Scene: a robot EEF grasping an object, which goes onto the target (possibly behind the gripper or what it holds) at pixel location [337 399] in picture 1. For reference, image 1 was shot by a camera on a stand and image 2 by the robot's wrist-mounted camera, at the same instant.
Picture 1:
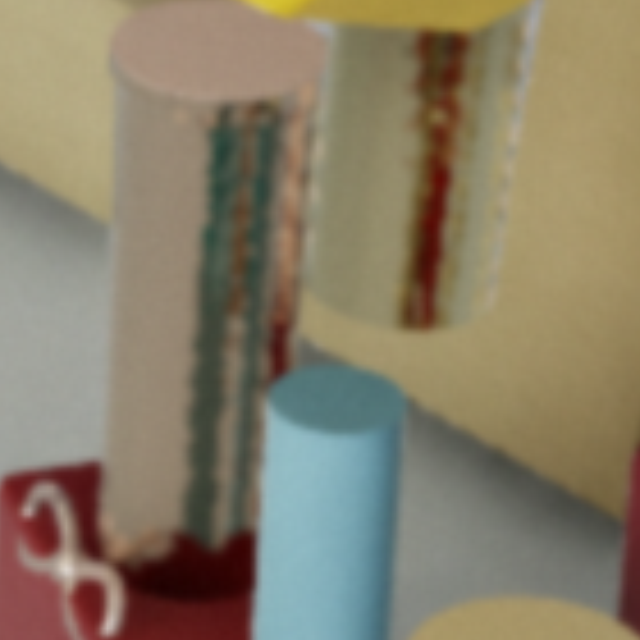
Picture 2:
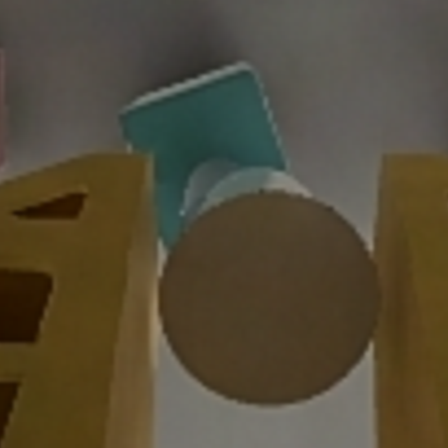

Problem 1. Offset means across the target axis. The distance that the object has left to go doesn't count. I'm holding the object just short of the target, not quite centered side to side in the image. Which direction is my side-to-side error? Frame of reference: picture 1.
Rightward.
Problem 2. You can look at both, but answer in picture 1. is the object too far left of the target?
no
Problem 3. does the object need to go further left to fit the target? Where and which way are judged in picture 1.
yes
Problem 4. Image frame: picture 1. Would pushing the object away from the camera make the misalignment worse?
No
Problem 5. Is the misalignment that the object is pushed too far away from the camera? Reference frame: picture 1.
No
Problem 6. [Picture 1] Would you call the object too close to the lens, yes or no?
Yes
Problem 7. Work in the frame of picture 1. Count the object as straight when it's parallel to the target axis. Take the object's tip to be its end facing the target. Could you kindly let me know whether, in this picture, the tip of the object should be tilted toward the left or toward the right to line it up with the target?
The tip should be tilted toward the right.
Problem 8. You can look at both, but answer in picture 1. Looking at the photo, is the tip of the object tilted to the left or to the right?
To the left.
